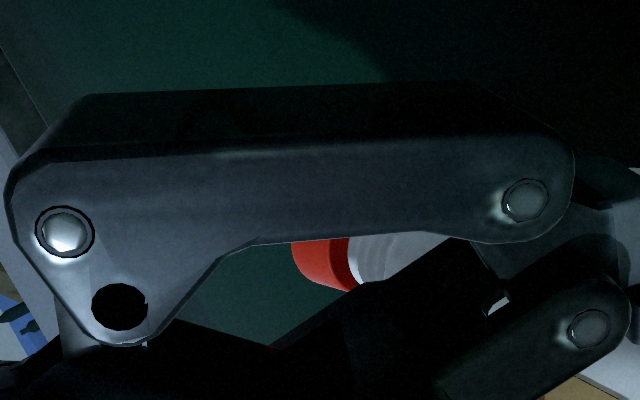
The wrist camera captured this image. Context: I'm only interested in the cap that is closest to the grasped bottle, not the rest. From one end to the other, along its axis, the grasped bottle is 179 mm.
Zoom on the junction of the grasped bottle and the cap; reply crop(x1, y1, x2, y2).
crop(200, 100, 420, 320)
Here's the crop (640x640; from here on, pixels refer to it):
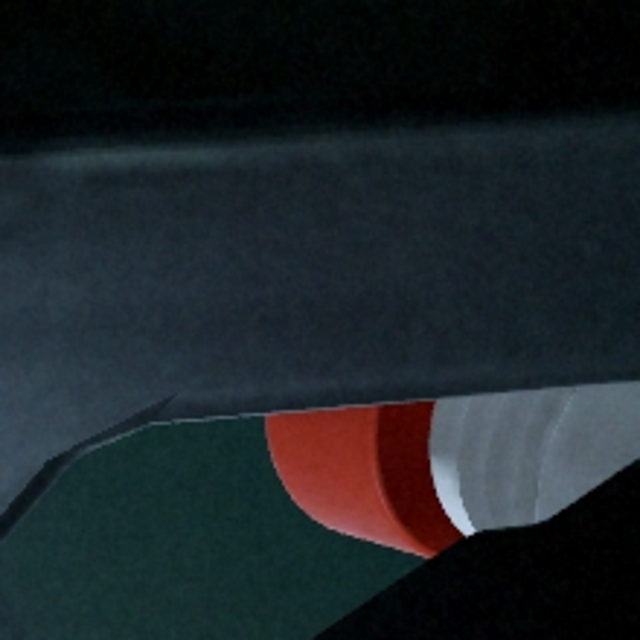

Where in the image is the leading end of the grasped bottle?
(524, 418)

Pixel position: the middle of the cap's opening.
(479, 422)

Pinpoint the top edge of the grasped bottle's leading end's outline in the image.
(560, 294)

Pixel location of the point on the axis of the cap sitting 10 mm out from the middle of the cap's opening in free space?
(549, 435)

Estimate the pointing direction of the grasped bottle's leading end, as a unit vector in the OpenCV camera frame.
[-0.56, -0.21, 0.80]

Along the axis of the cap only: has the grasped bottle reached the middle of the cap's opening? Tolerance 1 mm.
no

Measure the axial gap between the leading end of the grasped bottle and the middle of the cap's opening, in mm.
15.3

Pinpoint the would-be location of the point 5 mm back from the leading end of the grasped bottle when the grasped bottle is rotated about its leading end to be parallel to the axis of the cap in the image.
(563, 425)

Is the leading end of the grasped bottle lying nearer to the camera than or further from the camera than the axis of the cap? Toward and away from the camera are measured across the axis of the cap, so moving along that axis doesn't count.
nearer

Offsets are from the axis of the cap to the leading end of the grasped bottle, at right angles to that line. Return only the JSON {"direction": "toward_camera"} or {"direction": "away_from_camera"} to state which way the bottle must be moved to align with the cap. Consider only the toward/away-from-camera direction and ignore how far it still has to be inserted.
{"direction": "away_from_camera"}

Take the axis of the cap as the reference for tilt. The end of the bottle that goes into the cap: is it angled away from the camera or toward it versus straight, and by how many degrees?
Away from the camera, 4°

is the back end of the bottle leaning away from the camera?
no

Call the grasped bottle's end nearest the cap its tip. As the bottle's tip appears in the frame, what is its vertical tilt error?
Tip tilted up
